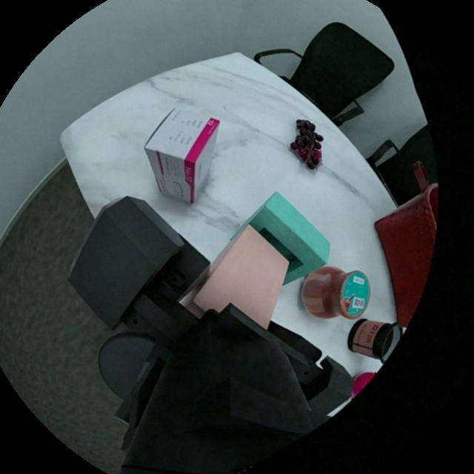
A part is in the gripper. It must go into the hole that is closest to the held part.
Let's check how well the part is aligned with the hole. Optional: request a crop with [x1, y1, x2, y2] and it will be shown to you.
[180, 180, 330, 330]
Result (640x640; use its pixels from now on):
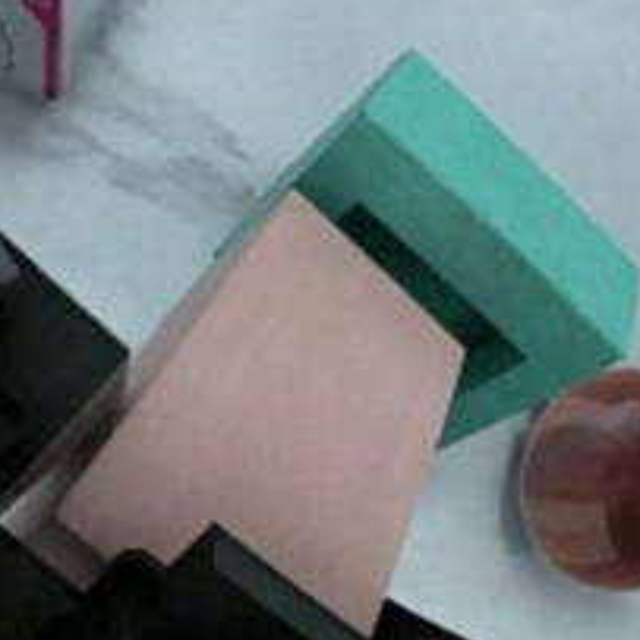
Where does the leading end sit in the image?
[312, 327]
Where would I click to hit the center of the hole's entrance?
[378, 331]
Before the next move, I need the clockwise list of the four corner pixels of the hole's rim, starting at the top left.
[242, 305], [357, 200], [531, 358], [392, 432]
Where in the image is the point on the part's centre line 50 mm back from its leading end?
[237, 462]
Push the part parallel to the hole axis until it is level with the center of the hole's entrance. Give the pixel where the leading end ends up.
[328, 300]
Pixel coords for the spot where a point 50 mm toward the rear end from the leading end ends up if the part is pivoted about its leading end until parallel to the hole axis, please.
[221, 471]
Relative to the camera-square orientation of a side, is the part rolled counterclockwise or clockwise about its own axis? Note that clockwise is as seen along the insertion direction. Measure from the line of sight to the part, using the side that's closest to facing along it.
Clockwise
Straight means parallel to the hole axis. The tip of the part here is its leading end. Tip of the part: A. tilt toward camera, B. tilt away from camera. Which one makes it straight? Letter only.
A
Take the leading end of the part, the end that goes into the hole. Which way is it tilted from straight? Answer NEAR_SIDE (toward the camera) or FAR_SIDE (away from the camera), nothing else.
FAR_SIDE
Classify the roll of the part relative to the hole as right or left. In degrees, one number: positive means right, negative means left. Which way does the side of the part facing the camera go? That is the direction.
2
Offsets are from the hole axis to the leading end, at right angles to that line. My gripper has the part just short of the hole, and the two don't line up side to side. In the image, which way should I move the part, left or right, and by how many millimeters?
Right, 15.9 mm
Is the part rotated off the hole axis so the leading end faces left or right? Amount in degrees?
Left, 2 deg
